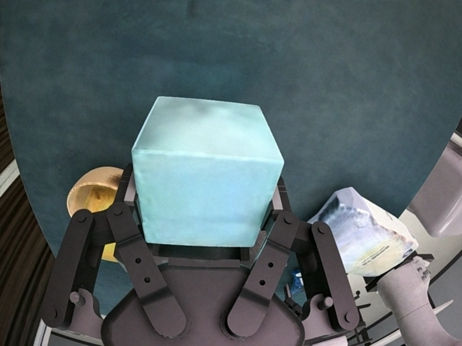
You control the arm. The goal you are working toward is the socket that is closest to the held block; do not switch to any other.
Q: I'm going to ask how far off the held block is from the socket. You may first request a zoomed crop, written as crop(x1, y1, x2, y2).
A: crop(70, 70, 330, 330)
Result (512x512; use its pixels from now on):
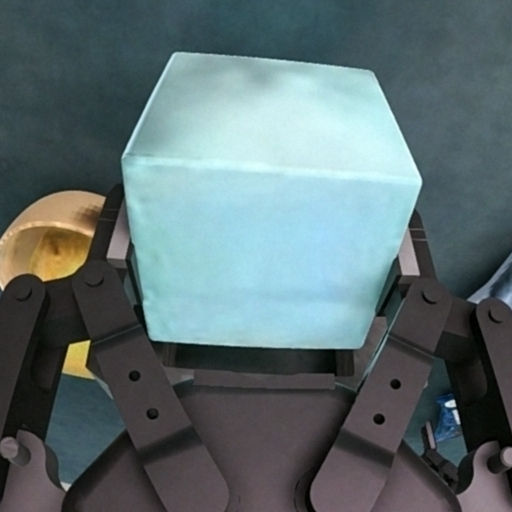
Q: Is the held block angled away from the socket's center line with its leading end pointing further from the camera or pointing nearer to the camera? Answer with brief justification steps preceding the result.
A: If it were straight, the held block would be seen about 31° from end-on
It's seen about 43° from end-on
Its tail end leans 43 - 31 = 12° further from the camera, so its leading end points nearer to the camera
=> Nearer
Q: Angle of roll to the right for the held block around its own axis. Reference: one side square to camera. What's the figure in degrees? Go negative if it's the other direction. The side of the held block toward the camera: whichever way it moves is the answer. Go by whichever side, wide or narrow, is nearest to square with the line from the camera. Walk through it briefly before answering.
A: Across its leading end, its midline runs from (163,268) to (349,277)
Square to the camera, that would run from (163,264) to (350,281)
So it's rolled about 3° to the right
=> 3
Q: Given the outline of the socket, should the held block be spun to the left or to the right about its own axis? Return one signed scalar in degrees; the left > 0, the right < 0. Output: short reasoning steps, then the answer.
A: Across its leading end, its midline runs from (163,268) to (349,277)
Matched to the socket, that would run from (163,266) to (349,279)
So it's rolled about 1° to the right
=> 1
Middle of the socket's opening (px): (261,293)
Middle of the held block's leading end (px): (256,274)
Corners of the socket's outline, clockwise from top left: (183,219), (344,231), (355,376), (160,366)
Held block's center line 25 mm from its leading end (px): (261,224)
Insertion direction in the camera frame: [-0.16, 0.63, 0.76]
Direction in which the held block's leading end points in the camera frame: [-0.15, 0.78, 0.61]
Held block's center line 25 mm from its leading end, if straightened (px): (260,235)
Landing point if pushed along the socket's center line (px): (255,291)
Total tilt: 12°
